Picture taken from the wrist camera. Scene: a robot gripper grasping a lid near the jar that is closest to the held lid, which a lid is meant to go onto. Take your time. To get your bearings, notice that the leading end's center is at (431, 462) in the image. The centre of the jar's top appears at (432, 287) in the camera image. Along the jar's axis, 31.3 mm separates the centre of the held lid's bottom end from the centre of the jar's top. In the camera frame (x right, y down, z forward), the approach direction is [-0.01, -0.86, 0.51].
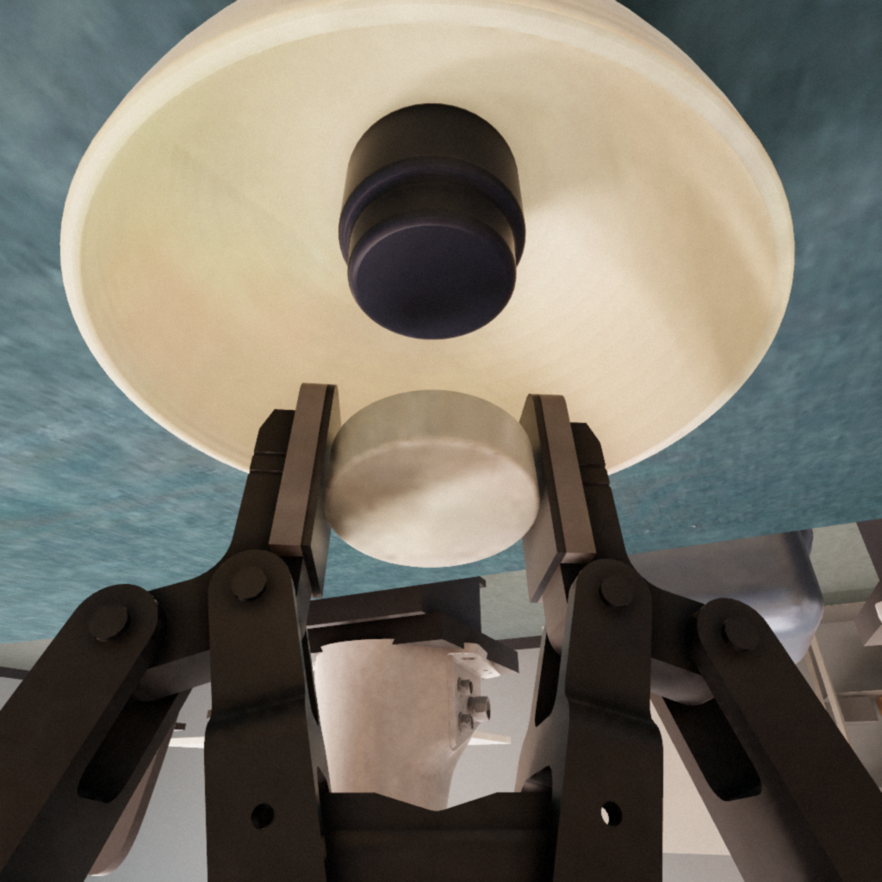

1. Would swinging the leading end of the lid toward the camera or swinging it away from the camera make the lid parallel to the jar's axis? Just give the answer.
Toward
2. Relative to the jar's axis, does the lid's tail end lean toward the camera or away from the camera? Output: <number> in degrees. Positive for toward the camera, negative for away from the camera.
+12
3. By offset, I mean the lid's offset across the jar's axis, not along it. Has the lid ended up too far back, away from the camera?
Yes
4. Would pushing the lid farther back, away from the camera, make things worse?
Yes
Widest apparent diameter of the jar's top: 168 px
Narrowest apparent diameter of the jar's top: 124 px
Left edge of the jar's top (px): (347, 287)
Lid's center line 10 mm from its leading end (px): (432, 502)
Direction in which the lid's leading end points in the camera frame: [-0.02, -0.73, 0.68]
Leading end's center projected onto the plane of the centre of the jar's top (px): (432, 341)
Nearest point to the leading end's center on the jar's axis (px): (431, 417)
